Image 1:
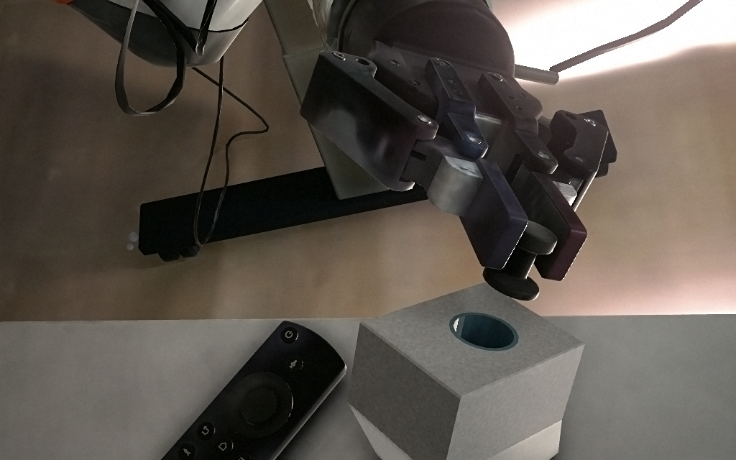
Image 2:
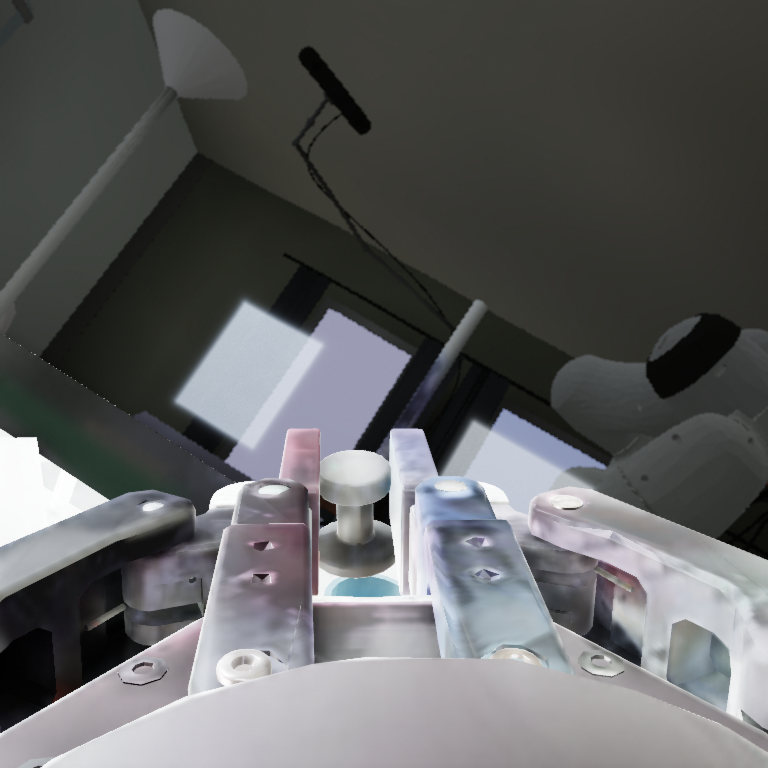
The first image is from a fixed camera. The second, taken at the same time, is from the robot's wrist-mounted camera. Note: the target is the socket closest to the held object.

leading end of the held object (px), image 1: (509, 286)
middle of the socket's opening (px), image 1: (483, 330)
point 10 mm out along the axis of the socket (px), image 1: (489, 305)
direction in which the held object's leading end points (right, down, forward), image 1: [-0.33, 0.87, 0.36]
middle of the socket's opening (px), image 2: (373, 603)
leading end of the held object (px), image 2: (356, 552)
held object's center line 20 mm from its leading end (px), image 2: (353, 474)
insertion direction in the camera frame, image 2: [-0.19, 0.91, 0.38]
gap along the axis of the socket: 15.7 mm
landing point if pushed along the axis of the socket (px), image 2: (344, 609)
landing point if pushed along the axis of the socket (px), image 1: (499, 325)
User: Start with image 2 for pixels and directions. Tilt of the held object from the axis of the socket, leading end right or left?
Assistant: right
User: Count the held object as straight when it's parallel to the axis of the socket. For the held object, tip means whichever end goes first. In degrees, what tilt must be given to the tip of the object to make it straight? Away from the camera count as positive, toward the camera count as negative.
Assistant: -2°
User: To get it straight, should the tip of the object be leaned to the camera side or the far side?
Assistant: Lean it 2° to the camera side.
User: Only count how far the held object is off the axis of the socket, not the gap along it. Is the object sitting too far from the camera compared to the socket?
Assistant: No
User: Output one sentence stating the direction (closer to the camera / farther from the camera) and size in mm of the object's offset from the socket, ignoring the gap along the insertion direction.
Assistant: The object is 4.5 mm closer to the camera.
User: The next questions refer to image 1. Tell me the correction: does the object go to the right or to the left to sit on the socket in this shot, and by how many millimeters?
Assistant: To the left, 4.6 millimeters
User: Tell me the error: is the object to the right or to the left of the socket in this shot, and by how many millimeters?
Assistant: To the right, 4.6 millimeters
